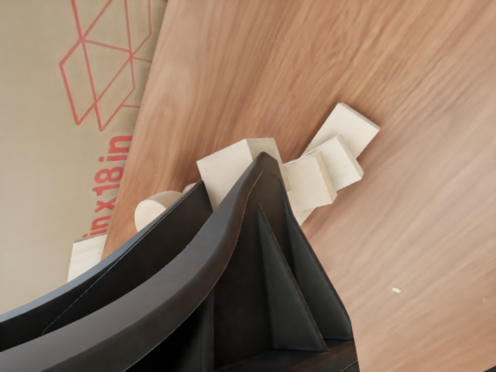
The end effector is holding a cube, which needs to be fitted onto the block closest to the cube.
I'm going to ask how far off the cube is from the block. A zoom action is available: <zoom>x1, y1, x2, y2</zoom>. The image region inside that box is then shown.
<zoom>180, 70, 390, 280</zoom>
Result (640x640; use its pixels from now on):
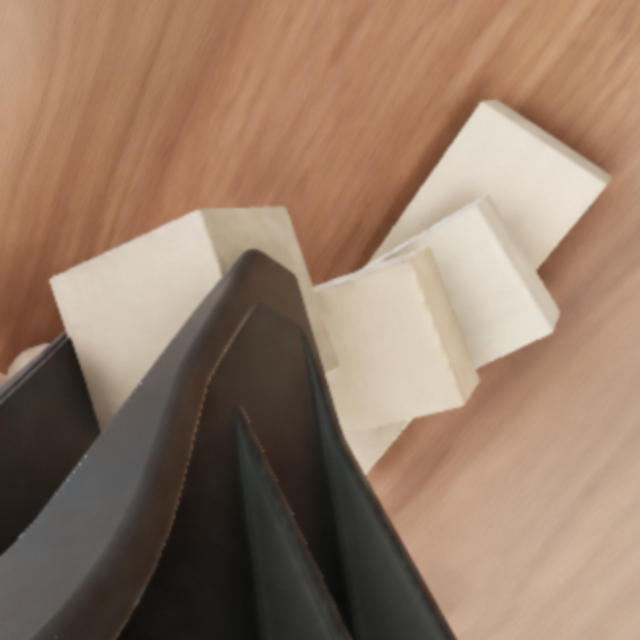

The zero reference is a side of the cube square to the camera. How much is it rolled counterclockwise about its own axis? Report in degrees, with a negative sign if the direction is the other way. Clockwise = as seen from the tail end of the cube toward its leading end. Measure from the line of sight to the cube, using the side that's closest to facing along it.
+3.9

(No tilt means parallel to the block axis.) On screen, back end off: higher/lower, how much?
Higher, 6.2°

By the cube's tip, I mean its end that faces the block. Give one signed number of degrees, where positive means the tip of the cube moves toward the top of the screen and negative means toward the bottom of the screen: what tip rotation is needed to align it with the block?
6.2

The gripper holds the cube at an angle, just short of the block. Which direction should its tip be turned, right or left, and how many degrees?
Left, 2.4 degrees

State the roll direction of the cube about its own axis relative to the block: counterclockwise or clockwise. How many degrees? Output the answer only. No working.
Counterclockwise, 0.3°

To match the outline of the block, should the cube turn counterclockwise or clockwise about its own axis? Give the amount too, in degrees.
Clockwise, 0.3°

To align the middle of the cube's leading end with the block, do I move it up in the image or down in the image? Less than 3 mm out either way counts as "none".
Down

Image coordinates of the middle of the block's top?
(366, 354)

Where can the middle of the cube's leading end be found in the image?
(240, 313)

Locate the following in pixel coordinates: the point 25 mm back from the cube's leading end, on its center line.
(162, 335)

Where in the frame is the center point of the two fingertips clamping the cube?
(178, 296)

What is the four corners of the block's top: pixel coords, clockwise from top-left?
(274, 306), (409, 258), (466, 407), (328, 440)

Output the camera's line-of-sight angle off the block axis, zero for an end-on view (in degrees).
24.7°

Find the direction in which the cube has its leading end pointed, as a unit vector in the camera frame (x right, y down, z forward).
[0.50, -0.17, 0.85]

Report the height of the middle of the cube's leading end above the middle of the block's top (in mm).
20 mm

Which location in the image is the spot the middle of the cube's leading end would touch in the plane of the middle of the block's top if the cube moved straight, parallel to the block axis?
(284, 289)

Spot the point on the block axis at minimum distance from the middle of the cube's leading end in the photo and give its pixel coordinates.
(330, 387)

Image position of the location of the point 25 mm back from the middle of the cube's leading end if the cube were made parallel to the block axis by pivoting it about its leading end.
(167, 353)
